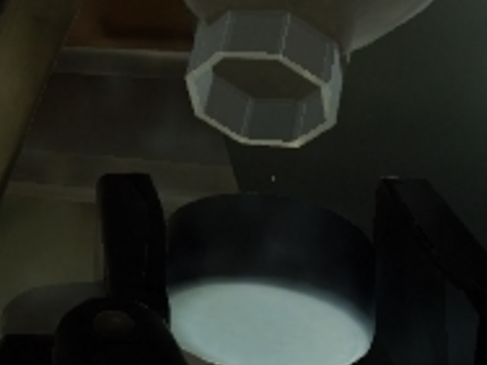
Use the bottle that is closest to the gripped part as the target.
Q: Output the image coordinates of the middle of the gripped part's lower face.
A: [267, 247]
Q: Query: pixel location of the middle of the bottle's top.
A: [259, 101]
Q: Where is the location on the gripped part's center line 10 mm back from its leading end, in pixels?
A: [260, 312]
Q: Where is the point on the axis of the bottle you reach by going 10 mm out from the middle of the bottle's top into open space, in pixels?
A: [249, 150]
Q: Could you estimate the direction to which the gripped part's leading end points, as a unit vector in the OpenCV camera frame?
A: [0.21, -0.74, 0.64]
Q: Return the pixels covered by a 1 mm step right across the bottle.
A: 6.4
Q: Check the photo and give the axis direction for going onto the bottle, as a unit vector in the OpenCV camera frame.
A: [0.27, -0.69, 0.67]
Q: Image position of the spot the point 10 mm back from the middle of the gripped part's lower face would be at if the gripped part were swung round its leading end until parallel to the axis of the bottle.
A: [256, 309]
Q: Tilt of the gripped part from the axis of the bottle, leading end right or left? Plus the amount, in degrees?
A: Left, 4°
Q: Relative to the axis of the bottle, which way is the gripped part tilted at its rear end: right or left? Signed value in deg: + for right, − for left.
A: 4
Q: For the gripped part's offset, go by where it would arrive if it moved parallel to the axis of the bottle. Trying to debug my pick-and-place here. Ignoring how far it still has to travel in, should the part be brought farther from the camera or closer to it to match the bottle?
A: Farther
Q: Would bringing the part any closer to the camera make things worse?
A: Yes
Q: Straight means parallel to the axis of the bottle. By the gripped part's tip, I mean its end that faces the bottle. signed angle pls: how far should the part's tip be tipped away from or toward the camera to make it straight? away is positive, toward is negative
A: +3°
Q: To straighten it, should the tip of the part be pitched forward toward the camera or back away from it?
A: The tip should be pitched back away from the camera.
